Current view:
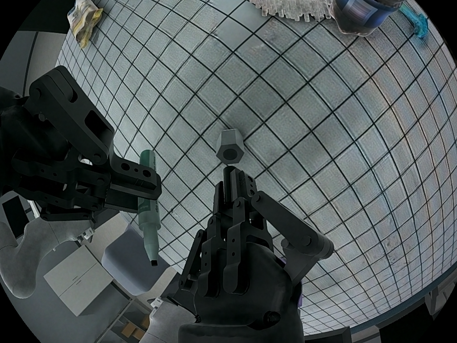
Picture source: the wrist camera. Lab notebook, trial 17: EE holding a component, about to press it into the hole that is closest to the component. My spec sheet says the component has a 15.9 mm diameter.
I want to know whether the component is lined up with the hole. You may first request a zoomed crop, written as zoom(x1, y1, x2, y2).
zoom(180, 120, 280, 220)
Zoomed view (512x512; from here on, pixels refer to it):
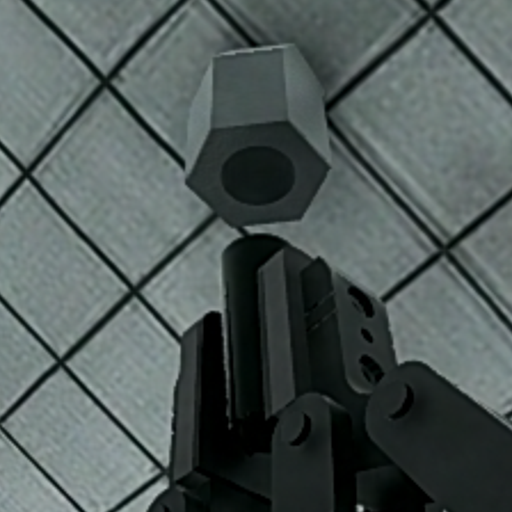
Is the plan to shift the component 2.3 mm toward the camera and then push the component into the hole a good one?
Yes. It's already straight, so go ahead.
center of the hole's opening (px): (258,176)
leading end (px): (258,261)
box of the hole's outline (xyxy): [220, 145, 296, 205]
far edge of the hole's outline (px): (259,205)
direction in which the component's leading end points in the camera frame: [-0.04, -0.69, 0.72]
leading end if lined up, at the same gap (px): (260,253)
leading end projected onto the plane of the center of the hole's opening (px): (256,184)
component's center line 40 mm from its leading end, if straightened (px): (263,423)
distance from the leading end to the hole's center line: 2.4 mm
